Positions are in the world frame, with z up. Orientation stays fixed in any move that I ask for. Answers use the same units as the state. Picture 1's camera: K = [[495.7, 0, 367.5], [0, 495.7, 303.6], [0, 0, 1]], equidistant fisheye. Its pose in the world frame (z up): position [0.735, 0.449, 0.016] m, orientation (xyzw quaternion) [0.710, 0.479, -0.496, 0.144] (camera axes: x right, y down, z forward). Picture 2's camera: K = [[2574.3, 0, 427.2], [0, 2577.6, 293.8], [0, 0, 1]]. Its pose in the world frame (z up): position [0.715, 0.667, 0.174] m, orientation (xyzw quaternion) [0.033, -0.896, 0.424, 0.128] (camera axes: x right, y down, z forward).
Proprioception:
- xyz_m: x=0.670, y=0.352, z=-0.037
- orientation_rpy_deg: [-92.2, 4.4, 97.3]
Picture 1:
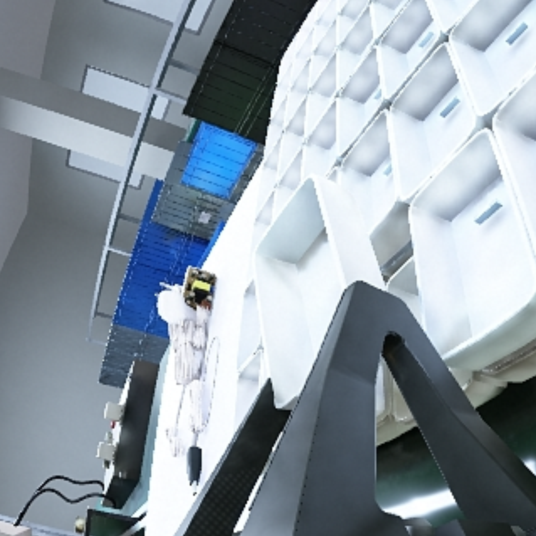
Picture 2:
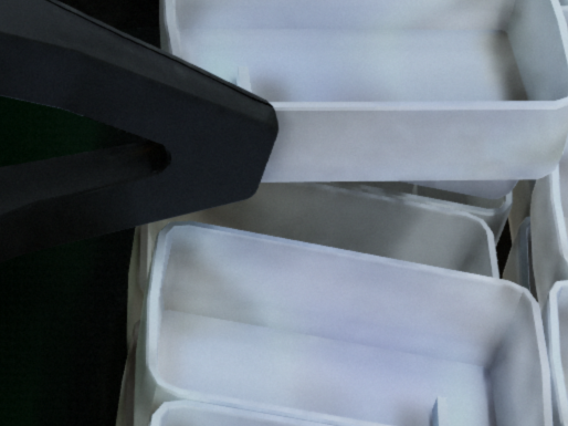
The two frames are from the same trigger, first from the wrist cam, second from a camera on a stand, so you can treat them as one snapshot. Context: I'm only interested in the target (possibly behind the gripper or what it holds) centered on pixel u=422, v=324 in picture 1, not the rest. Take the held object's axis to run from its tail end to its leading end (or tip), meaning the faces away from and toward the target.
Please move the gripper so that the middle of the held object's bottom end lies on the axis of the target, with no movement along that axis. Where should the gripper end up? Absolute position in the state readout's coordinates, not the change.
x=0.667, y=0.348, z=-0.037
